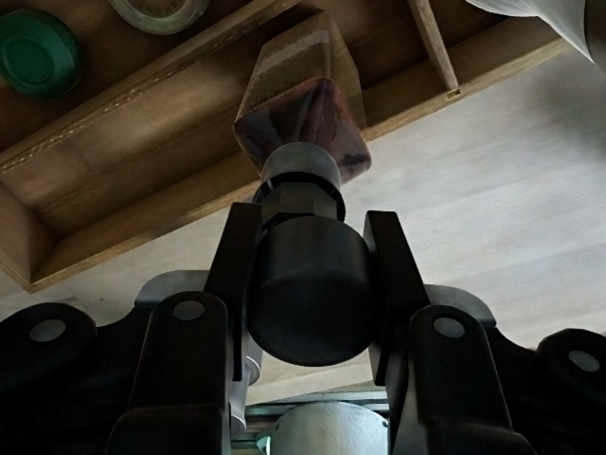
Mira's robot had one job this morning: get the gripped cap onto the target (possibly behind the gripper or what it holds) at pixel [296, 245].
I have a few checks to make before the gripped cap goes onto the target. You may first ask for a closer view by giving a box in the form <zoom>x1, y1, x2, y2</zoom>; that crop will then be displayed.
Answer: <zoom>170, 100, 440, 370</zoom>
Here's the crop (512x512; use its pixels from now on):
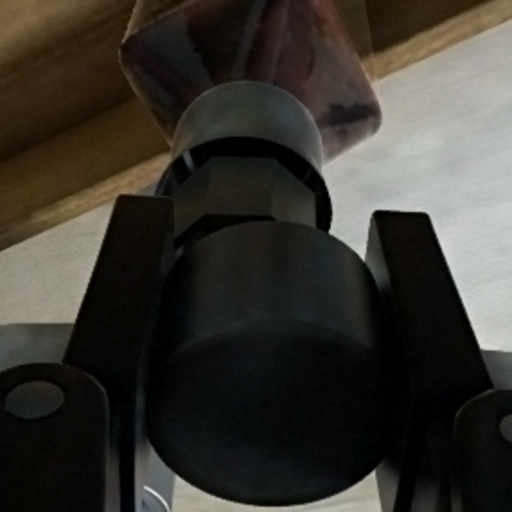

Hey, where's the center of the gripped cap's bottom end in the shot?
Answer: (270, 313)

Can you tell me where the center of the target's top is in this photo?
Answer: (238, 277)

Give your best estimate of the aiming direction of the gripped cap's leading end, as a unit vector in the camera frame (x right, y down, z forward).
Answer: [0.02, -0.57, 0.82]

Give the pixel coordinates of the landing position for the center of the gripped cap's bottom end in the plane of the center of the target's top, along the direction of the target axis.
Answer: (272, 248)

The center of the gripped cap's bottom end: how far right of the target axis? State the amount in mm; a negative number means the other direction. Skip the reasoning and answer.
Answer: 4.2

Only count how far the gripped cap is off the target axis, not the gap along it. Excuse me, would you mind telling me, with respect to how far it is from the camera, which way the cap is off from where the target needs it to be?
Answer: Too near the camera

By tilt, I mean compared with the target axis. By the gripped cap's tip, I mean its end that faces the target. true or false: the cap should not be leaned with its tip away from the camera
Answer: true

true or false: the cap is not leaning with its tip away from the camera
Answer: false
